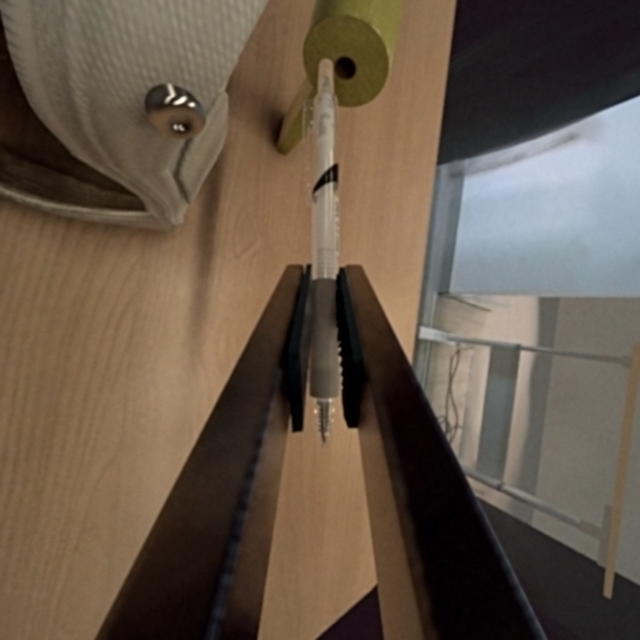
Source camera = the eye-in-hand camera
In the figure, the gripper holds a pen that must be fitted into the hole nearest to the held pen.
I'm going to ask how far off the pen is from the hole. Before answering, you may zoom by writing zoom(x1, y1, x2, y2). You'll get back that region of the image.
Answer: zoom(230, 0, 430, 200)
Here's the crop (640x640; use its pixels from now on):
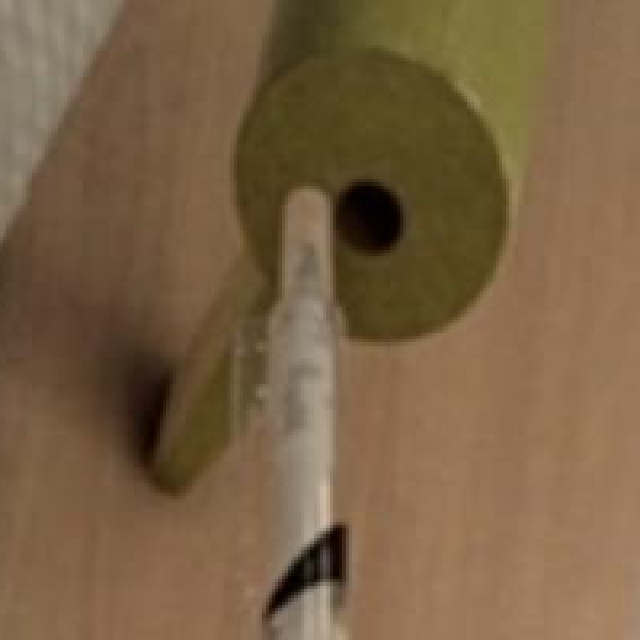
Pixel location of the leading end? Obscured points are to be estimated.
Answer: (306, 209)
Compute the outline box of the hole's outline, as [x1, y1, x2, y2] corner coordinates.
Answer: [336, 183, 401, 252]
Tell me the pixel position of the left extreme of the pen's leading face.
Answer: (284, 204)
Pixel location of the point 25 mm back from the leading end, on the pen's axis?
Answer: (306, 394)
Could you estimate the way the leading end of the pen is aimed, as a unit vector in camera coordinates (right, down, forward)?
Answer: [0.00, -1.00, 0.09]
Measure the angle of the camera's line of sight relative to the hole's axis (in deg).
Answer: 42 degrees
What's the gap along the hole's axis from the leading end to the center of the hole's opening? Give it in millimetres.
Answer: 9.0 mm
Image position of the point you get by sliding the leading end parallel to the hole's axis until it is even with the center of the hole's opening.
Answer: (322, 144)
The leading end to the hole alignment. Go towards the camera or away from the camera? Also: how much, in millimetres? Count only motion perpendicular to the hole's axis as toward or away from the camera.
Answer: away, 6.5 mm
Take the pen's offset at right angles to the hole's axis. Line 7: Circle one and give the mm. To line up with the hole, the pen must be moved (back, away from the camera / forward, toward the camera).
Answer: Back, away from the camera, 6.5 mm
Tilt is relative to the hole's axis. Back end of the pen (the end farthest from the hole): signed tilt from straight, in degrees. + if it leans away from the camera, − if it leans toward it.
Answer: -3°
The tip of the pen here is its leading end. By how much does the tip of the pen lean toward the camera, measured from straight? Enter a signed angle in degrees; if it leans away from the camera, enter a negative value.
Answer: -3°
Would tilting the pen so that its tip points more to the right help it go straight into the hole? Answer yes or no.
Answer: yes
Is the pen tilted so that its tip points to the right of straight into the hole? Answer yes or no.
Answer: no
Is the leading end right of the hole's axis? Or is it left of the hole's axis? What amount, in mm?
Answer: left, 8.1 mm
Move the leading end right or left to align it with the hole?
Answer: right
